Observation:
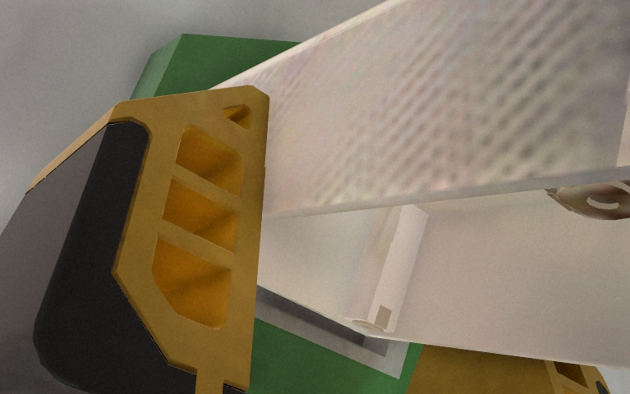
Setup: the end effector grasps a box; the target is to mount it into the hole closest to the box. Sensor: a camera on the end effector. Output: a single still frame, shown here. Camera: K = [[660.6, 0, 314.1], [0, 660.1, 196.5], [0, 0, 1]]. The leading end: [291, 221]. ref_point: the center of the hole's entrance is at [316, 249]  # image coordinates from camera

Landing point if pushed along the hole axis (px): [266, 222]
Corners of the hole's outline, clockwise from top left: [238, 127], [421, 237], [385, 357], [180, 265]
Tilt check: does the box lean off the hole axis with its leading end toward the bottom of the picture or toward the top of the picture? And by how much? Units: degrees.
0°
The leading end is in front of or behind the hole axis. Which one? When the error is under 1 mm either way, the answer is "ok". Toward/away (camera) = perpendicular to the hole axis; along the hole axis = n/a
In front
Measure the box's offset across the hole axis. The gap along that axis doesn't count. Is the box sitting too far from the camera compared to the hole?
No
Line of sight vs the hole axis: 35°
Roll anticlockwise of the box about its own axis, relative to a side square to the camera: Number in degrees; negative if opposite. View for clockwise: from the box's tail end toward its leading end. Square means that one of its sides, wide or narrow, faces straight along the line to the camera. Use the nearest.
-28
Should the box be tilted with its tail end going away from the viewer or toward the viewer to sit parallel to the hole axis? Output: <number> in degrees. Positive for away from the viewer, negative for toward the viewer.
1
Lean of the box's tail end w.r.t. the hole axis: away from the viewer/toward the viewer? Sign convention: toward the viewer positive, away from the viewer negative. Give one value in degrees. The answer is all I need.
1
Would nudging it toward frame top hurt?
Yes
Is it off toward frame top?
Yes
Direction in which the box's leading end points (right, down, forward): [-0.56, 0.06, 0.83]
